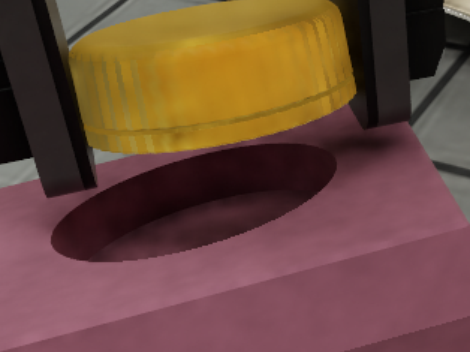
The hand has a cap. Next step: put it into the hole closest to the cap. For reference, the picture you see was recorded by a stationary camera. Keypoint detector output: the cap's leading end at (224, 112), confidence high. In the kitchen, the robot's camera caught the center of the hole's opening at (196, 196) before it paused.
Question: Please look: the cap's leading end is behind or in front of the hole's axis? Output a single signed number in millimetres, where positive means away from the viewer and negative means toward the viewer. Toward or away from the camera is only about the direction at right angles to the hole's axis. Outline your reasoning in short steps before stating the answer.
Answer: Leading end at (224, 112), hole at (196, 196)
Gap along the axis ≈ 10.9 mm
Pushed straight in, it lands at (243, 179)
Its miss has a component of 3.2 px away from the viewer
Scale that way ≈ 2.04 px/mm
Offset = 3.2 / 2.04 = 1.6 mm
Answer: 1.6
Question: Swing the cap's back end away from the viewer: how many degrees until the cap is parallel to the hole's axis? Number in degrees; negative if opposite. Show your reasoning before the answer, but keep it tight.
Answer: Leading end at (224, 112)
10 mm back along its center line: (210, 46)
If it were straight, that would be at (205, 47)
The difference has a component of 0.3 px away from the viewer
At about 1.31 px/mm, that's 0.3 / 1.31 = 0.2 mm
Its back end leans asin(0.2 / 10) = 1° that way, so its leading end points toward the viewer
Answer: -1
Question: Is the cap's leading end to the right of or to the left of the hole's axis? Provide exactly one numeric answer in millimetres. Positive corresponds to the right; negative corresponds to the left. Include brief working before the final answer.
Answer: Leading end at (224, 112), hole at (196, 196)
Gap along the axis ≈ 10.9 mm
Pushed straight in, it lands at (243, 179)
Its miss has a component of 49.1 px to the right
Scale that way ≈ 6.85 px/mm
Offset = 49.1 / 6.85 = 7.2 mm
Answer: 7.2
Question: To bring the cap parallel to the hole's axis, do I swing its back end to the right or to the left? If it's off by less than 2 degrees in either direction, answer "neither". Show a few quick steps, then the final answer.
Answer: Leading end at (224, 112)
10 mm back along its center line: (210, 46)
If it were straight, that would be at (205, 47)
The difference has a component of 4.7 px to the right
At about 7.05 px/mm, that's 4.7 / 7.05 = 0.7 mm
Its back end leans asin(0.7 / 10) = 4° that way, so its leading end points to the left
Answer: left
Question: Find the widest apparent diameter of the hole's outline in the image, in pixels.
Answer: 297 px
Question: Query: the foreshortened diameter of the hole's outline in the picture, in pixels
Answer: 89 px
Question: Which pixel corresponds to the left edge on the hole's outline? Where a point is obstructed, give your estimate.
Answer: (50, 237)
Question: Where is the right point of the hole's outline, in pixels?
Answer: (334, 157)
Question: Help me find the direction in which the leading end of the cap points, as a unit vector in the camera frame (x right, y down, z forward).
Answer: [0.13, 0.94, 0.30]
